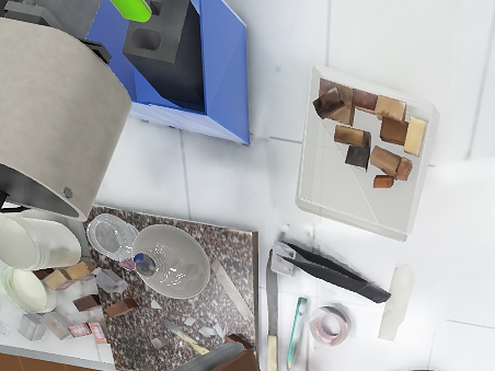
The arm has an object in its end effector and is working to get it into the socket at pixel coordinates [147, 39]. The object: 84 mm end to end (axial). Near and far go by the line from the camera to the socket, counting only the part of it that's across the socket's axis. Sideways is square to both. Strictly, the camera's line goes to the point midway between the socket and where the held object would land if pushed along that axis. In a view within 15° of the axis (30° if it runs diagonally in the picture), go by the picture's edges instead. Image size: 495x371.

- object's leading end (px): [138, 14]
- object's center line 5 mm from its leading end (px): [132, 6]
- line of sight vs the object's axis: 57°
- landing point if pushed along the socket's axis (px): [160, 42]
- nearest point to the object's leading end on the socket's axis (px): [124, 11]

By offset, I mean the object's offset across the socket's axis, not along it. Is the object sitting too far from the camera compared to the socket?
No
